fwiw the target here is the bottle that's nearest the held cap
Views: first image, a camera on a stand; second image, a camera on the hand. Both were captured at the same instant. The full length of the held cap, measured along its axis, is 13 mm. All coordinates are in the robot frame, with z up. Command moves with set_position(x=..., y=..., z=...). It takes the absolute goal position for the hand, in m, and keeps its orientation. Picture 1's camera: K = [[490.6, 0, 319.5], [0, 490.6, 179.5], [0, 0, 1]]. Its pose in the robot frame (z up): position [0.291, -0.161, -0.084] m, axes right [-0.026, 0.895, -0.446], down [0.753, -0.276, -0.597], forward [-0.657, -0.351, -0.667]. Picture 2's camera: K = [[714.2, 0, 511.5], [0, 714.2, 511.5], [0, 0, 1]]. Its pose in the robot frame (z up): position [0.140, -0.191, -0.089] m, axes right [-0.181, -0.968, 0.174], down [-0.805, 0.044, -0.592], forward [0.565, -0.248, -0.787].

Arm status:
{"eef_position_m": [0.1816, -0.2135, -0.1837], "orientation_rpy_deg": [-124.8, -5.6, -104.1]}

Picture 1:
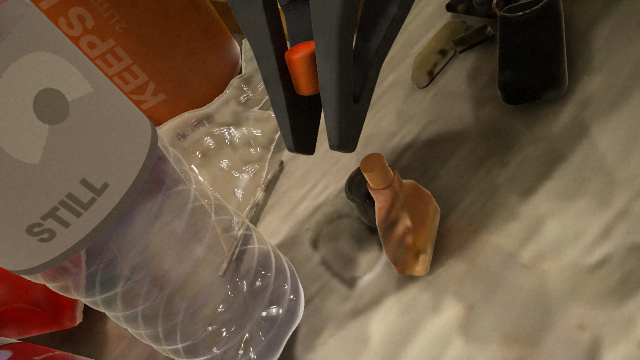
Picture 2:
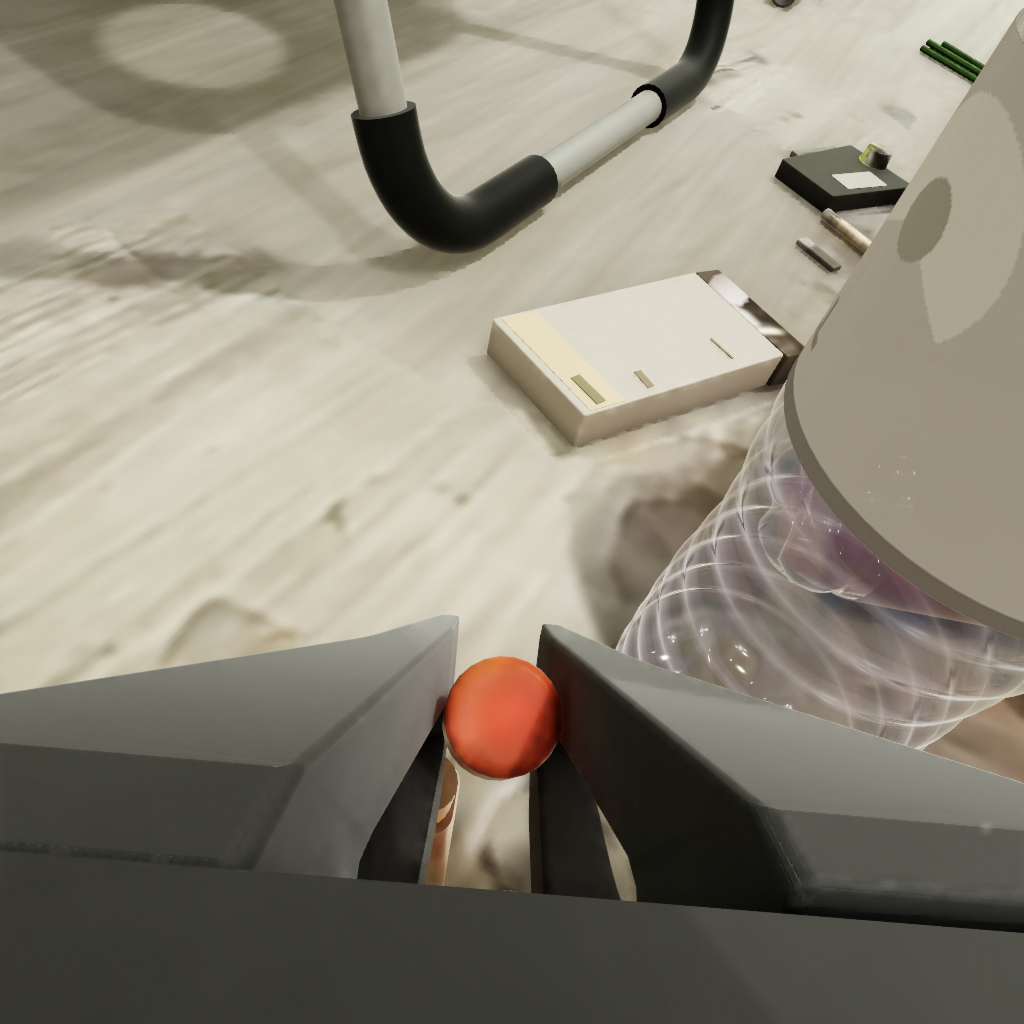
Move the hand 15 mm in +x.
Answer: set_position(x=0.1966, y=-0.2135, z=-0.1837)
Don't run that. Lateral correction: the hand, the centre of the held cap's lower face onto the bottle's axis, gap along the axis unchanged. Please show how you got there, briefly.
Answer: Now at [0.1816, -0.2135, -0.1837]
Move by [0.0042, 0.0046, 0.0000]
x: 0.1816 + 0.0042 = 0.1858
y: -0.2135 + 0.0046 = -0.2089
z: -0.1837 + 0.0000 = -0.1837
=> set_position(x=0.1858, y=-0.2089, z=-0.1837)
